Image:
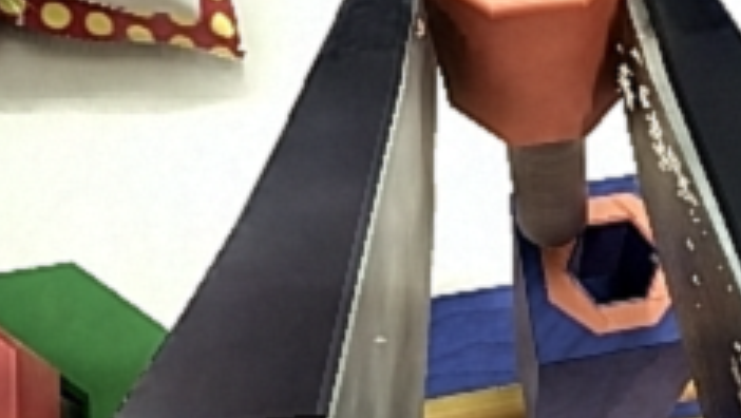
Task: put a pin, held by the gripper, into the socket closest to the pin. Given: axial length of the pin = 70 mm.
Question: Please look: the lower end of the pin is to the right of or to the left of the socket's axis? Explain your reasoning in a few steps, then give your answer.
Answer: Bottom at (553, 228), socket at (614, 261)
Gap along the axis ≈ 0.7 mm
Pushed straight in, it lands at (553, 230)
Its miss has a component of 64.0 px to the left
Scale that way ≈ 7.0 px/mm
Offset = 64.0 / 7.0 = 9.1 mm
Answer: Left
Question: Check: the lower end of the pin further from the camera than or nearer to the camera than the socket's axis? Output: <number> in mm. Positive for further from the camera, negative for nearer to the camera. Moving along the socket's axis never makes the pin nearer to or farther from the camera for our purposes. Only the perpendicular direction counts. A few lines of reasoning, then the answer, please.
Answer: Bottom at (553, 228), socket at (614, 261)
Gap along the axis ≈ 0.7 mm
Pushed straight in, it lands at (553, 230)
Its miss has a component of 22.6 px further from the camera
Scale that way ≈ 6.64 px/mm
Offset = 22.6 / 6.64 = 3.4 mm
Answer: +3.4
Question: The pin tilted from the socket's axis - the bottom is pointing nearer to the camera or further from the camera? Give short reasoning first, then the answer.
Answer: Bottom at (553, 228)
50 mm back along its center line: (535, 36)
If it were straight, that would be at (564, 67)
The difference has a component of 27.4 px further from the camera
At about 8.54 px/mm, that's 27.4 / 8.54 = 3.2 mm
Its top leans asin(3.2 / 50) = 4° that way, so its bottom points nearer to the camera
Answer: Nearer
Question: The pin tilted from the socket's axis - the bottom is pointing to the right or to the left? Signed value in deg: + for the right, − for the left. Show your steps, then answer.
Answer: Bottom at (553, 228)
50 mm back along its center line: (535, 36)
If it were straight, that would be at (564, 67)
The difference has a component of 34.3 px to the left
At about 9.66 px/mm, that's 34.3 / 9.66 = 3.6 mm
Its top leans asin(3.6 / 50) = 4° that way, so its bottom points to the right
Answer: +4
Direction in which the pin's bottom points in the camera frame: [-0.05, 0.44, 0.90]
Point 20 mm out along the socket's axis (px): (625, 213)
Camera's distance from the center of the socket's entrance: 16.8 cm
